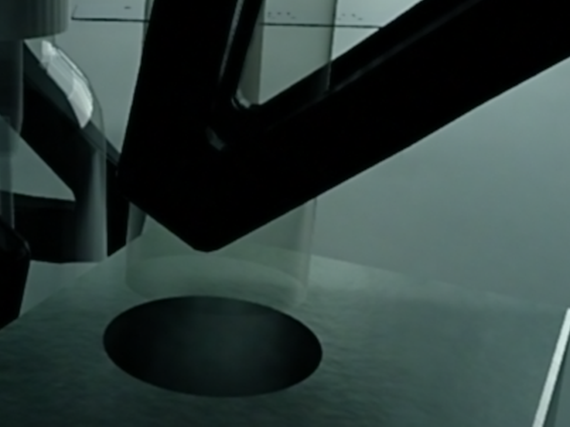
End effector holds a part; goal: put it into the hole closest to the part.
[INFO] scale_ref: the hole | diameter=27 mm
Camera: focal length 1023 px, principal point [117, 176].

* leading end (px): [214, 282]
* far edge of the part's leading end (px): [215, 256]
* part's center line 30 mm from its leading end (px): [235, 52]
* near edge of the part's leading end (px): [213, 314]
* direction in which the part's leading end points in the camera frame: [-0.07, 0.97, 0.22]
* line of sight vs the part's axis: 72 degrees
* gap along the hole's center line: 4 mm
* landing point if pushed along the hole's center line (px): [212, 314]

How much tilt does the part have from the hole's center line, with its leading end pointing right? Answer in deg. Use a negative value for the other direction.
-2

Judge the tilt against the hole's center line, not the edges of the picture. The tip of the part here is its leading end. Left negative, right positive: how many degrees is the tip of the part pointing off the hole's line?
-2°

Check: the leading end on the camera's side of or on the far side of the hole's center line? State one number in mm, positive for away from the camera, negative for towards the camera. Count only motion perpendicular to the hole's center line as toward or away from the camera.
8

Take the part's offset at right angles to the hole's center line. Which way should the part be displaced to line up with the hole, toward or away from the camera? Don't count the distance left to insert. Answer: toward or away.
toward

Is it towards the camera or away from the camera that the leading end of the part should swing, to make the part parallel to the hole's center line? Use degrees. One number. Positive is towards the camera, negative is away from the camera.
-5
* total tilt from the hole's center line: 6 degrees
